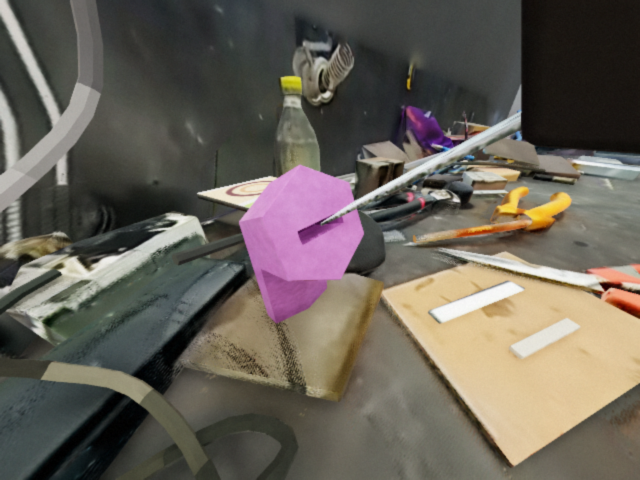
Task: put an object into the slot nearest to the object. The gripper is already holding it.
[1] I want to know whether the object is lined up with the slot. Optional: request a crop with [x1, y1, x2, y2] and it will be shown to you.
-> [240, 0, 600, 360]
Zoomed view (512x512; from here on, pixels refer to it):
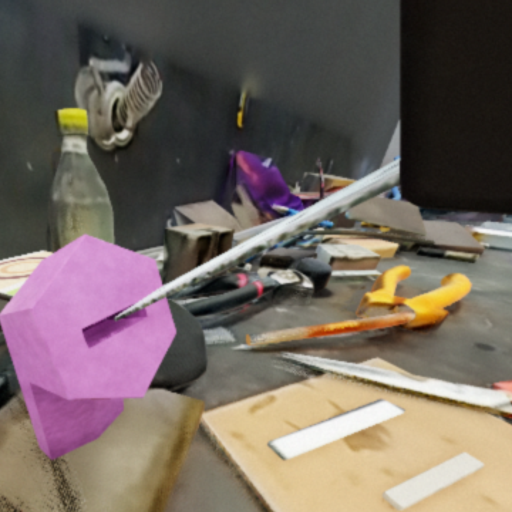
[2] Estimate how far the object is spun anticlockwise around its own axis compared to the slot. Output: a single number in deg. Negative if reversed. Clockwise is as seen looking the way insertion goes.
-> 5.6
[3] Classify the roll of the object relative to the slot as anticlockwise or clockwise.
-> Anticlockwise
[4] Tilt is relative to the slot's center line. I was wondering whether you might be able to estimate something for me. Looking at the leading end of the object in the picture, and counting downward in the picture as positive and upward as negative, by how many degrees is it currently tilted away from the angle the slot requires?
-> +12.2°
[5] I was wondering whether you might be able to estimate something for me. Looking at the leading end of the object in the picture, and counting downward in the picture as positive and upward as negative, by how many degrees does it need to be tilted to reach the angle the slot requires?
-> -12.2°
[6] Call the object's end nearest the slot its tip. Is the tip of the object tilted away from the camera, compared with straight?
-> Yes
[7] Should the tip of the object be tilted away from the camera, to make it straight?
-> No
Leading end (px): (138, 303)
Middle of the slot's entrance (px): (117, 322)
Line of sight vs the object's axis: 39.7°
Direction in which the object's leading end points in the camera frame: [-0.50, 0.18, 0.85]
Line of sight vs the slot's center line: 35.8°
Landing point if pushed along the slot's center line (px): (115, 306)
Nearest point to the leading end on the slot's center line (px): (140, 321)
